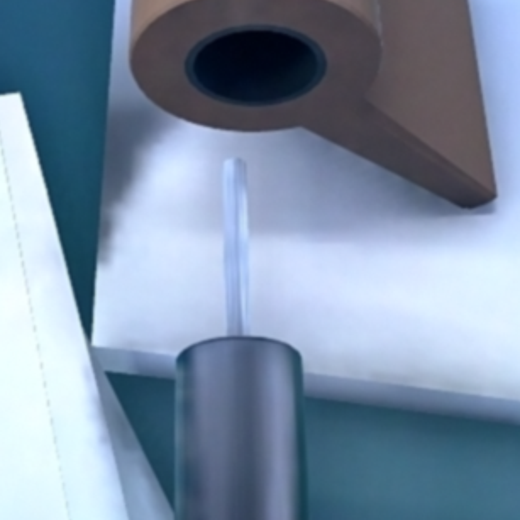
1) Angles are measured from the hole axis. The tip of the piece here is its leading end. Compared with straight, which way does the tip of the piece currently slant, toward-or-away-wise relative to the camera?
Away from the camera

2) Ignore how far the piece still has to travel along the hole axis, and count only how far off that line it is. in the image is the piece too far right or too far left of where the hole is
too far left

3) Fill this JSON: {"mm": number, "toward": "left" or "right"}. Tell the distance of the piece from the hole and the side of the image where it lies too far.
{"mm": 3.0, "toward": "left"}

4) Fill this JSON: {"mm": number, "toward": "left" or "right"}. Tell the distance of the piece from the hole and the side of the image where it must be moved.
{"mm": 3.0, "toward": "right"}

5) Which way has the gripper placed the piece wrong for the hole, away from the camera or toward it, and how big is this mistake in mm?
Away from the camera, 4.9 mm.
